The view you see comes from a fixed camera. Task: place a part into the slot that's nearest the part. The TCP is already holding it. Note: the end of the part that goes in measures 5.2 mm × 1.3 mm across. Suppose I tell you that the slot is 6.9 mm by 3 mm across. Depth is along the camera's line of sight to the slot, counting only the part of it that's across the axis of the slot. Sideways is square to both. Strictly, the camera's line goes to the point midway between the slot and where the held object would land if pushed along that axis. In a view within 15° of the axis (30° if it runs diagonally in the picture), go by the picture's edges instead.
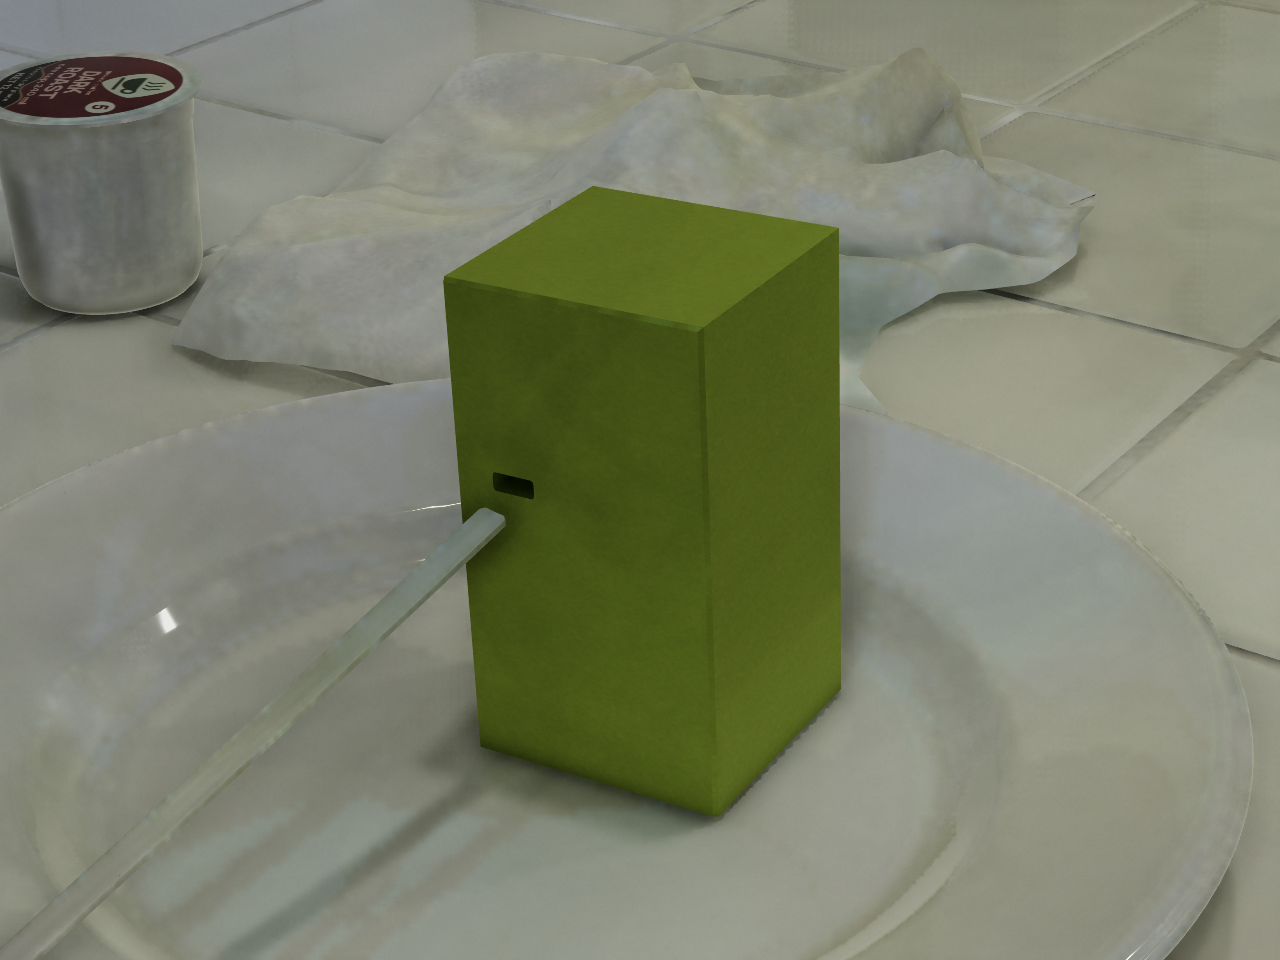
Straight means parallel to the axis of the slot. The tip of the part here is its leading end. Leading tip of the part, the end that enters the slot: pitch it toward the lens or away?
Away

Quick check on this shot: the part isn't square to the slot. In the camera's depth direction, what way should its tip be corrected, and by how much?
Away from the camera, 16°

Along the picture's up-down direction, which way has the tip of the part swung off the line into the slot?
Upward

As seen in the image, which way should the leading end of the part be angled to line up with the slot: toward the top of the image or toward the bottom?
bottom

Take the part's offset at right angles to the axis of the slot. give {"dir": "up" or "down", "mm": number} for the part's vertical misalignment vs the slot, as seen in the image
{"dir": "down", "mm": 1.8}

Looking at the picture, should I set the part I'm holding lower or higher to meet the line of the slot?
higher

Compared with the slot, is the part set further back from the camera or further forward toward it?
Further back

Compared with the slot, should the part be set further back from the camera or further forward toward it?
Further forward

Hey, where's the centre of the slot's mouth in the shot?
[513, 485]

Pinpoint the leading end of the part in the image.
[495, 514]

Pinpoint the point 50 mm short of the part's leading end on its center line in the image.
[251, 737]

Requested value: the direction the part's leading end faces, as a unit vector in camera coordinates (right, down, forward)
[0.61, -0.57, 0.55]

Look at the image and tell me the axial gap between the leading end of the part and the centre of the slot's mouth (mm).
4.0 mm

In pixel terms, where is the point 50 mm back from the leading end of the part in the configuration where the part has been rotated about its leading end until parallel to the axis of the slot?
[276, 679]
